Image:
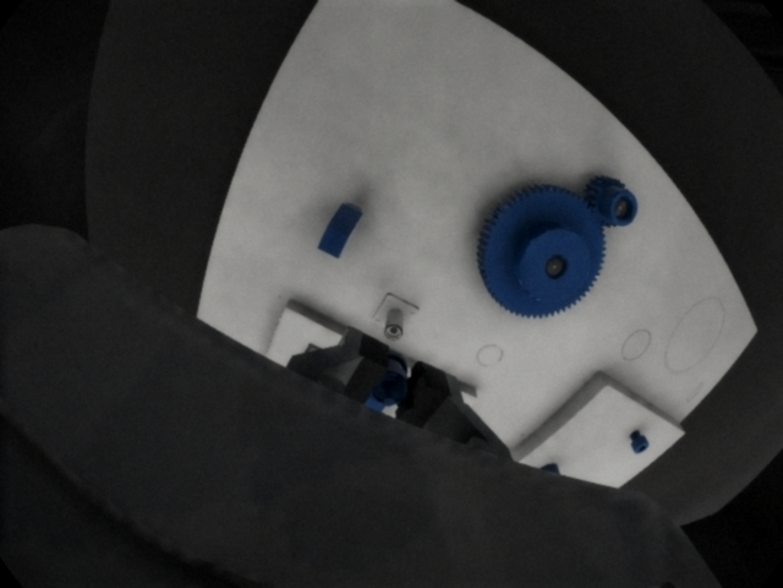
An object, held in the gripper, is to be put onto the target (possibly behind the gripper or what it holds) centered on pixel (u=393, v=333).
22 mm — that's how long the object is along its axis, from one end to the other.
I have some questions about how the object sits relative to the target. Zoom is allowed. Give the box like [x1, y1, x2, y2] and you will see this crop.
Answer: [290, 270, 470, 450]
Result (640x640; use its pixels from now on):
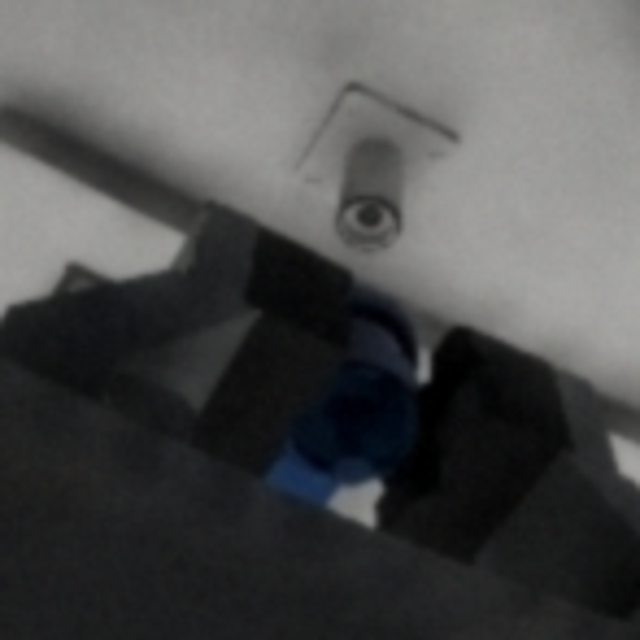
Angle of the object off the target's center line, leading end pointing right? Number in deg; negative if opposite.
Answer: -4
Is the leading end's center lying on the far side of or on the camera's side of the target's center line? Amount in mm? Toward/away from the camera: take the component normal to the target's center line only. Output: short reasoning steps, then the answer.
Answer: Leading end at [346, 347], target at [368, 225]
Gap along the axis ≈ 30.2 mm
Pushed straight on, it lands at [364, 192]
Its miss has a component of 33.1 px towards the camera
Scale that way ≈ 6.67 px/mm
Offset = 33.1 / 6.67 = 5.0 mm
So: 5.0 mm to the camera's side
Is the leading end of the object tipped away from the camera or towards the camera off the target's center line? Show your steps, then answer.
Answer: Leading end at [346, 347]
20 mm back along its center line: [350, 455]
If it were straight, that would be at [328, 488]
The difference has a component of 31.3 px towards the camera
At about 7.73 px/mm, that's 31.3 / 7.73 = 4.0 mm
Its back end leans asin(4.0 / 20) = 12° that way, so its leading end points away from the camera
So: away
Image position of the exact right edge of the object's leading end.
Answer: [416, 352]
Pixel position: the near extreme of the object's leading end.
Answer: [352, 283]
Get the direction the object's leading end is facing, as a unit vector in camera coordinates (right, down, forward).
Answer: [-0.03, -0.27, 0.96]
